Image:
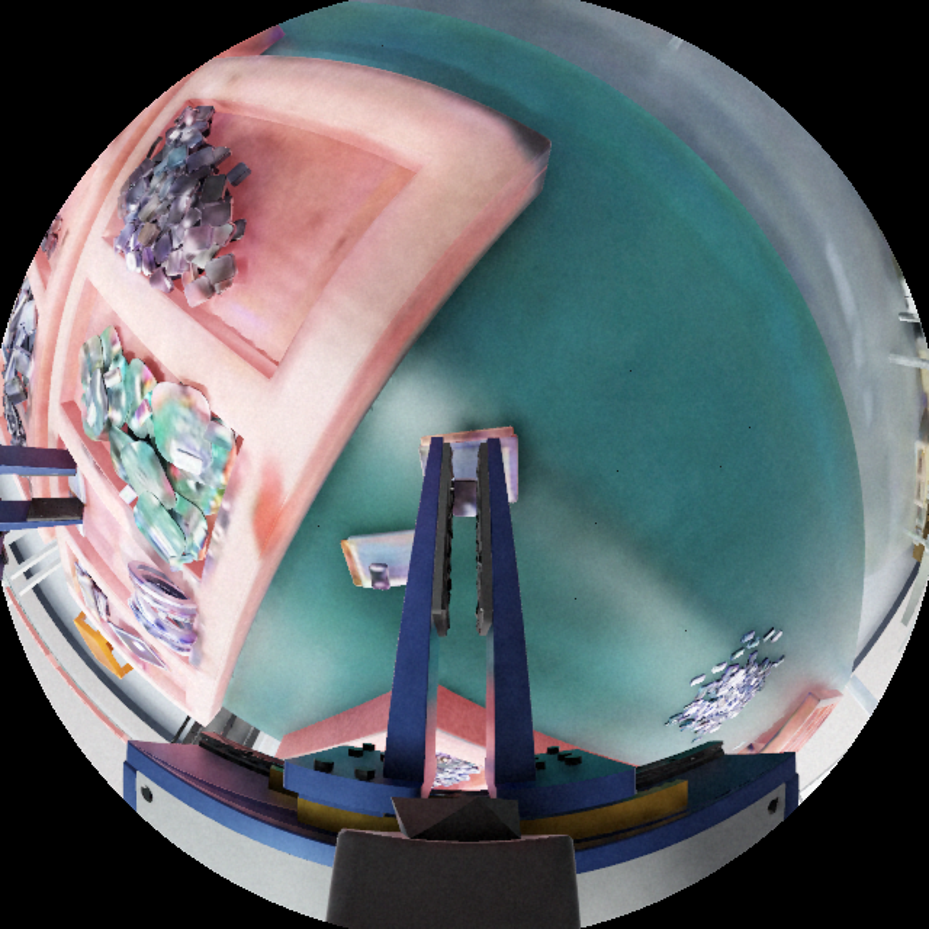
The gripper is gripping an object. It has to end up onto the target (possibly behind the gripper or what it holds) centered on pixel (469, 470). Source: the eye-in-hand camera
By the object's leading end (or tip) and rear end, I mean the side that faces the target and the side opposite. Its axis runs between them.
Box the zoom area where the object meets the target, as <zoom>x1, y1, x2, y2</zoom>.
<zoom>400, 370, 590, 560</zoom>
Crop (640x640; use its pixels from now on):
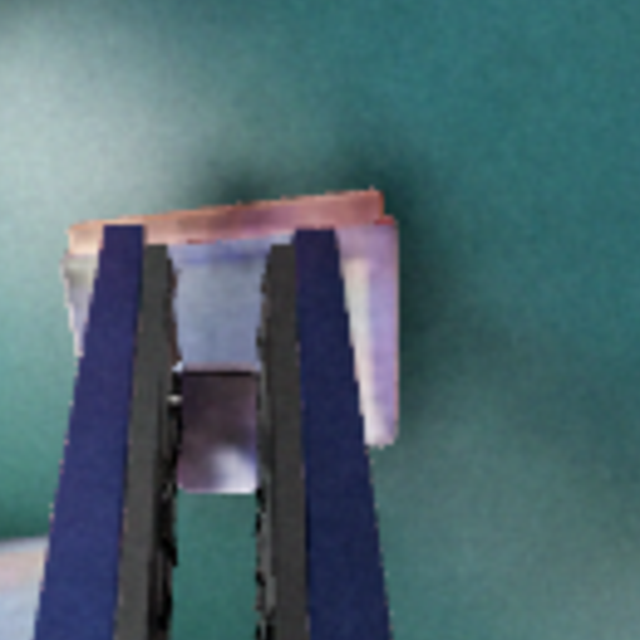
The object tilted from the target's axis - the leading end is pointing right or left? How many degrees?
Hard to tell from this view: somewhere between 6° left and 26° right. A closer look or another angle would help.
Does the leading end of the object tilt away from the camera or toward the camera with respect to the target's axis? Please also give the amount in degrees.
Hard to tell from this view: probably between 13° toward and 20° away. A closer look or another angle would help.
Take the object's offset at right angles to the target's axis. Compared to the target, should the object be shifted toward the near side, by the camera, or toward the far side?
Toward the near side, 4 mm.
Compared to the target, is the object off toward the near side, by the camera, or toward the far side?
Toward the far side, 4 mm.
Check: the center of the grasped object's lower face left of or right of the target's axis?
left
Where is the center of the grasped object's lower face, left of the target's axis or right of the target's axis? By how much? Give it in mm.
left, 2 mm
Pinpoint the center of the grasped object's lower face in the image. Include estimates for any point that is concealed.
(218, 424)
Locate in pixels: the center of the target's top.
(234, 338)
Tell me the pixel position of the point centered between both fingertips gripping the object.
(219, 331)
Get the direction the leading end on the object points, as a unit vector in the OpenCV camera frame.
[0.01, -0.29, 0.96]
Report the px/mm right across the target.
8.7
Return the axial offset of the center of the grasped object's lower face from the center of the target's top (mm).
15 mm
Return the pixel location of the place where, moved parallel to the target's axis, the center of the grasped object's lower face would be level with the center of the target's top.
(219, 375)
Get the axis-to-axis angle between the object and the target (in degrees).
0°
